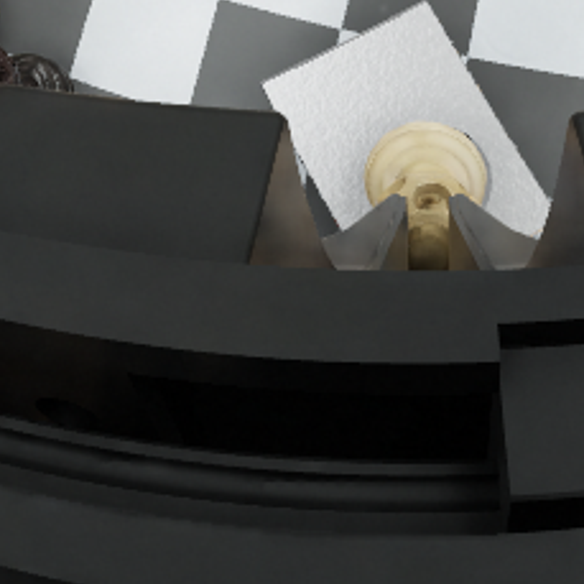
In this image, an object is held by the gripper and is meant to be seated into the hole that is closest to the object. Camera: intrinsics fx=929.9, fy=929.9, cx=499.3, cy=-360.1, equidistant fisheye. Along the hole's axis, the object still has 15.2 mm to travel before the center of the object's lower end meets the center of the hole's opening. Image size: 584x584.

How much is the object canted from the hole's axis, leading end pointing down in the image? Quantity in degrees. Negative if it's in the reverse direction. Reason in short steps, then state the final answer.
Leading end at [424, 178]
50 mm back along its center line: [427, 232]
If it were straight, that would be at [429, 178]
The difference has a component of 54.7 px down in the image
At about 5.19 px/mm, that's 54.7 / 5.19 = 10.5 mm
Its tail end leans asin(10.5 / 50) = 12° that way, so its leading end points up in the image
So: -12
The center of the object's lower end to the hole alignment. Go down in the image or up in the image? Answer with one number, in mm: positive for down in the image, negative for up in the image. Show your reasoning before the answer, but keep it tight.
Leading end at [424, 178], hole at [431, 181]
Gap along the axis ≈ 15.2 mm
Pushed straight in, it lands at [423, 178]
Its miss has a component of 2.7 px up in the image
Scale that way ≈ 3.82 px/mm
Offset = 2.7 / 3.82 = 0.7 mm
So: 0.7
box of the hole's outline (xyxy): [370, 123, 491, 240]
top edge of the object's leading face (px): [425, 120]
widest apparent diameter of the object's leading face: 122 px
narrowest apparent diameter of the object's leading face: 114 px
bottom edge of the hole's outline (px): [430, 240]
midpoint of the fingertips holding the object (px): [424, 212]
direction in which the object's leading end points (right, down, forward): [-0.09, 0.36, 0.93]
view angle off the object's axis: 12°
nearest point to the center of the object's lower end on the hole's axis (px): [432, 181]
